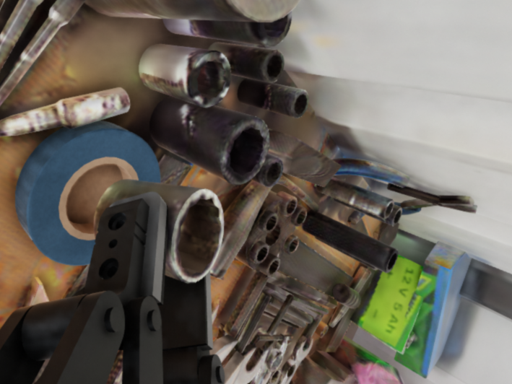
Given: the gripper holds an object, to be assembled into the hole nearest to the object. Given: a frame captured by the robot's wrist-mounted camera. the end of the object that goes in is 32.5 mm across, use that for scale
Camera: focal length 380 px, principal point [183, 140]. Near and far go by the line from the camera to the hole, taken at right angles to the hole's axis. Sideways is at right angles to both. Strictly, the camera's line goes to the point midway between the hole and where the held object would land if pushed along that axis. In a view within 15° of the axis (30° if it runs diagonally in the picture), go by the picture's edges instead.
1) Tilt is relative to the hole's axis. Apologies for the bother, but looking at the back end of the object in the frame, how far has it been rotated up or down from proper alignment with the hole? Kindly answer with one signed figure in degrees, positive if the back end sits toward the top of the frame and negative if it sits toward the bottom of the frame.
+18°

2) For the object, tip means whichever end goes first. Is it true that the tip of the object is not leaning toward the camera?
No

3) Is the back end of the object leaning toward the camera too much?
No

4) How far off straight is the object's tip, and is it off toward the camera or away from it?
2°, toward the camera
